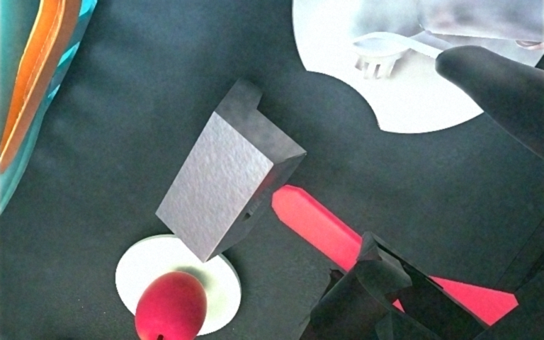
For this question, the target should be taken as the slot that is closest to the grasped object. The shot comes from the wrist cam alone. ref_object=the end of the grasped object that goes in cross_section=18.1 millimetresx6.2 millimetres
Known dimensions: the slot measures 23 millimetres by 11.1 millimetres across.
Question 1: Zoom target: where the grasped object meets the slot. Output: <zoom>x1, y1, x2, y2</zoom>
<zoom>220, 100, 380, 260</zoom>
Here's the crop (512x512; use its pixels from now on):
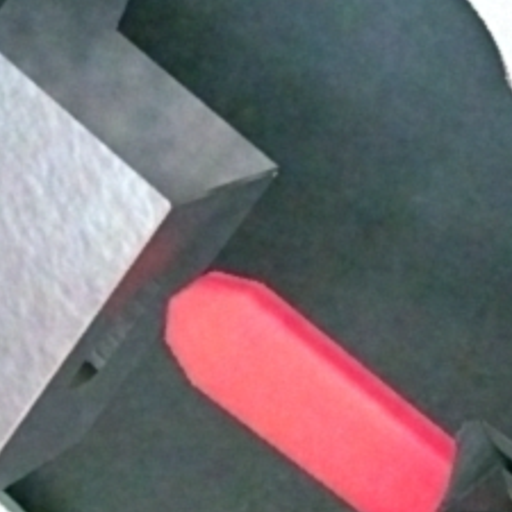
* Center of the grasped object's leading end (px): (181, 293)
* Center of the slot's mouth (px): (116, 332)
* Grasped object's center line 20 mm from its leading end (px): (286, 383)
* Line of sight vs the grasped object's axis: 75 degrees
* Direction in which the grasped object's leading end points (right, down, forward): [-0.73, -0.62, 0.30]
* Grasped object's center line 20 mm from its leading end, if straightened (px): (285, 385)
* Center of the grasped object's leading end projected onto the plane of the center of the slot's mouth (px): (162, 275)
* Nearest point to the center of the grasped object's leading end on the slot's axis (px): (135, 350)
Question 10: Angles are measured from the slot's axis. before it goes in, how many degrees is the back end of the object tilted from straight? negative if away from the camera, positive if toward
+3°
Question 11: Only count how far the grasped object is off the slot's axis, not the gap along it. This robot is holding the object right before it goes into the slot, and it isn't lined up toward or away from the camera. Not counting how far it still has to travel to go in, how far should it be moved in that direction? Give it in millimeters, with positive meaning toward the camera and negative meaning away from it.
-3 mm
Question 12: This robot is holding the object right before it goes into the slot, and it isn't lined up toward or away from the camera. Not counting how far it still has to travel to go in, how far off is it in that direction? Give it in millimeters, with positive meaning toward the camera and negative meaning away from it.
+3 mm
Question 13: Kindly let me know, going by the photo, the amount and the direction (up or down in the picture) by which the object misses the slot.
Up, 11 mm
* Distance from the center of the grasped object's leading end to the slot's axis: 0.011 m
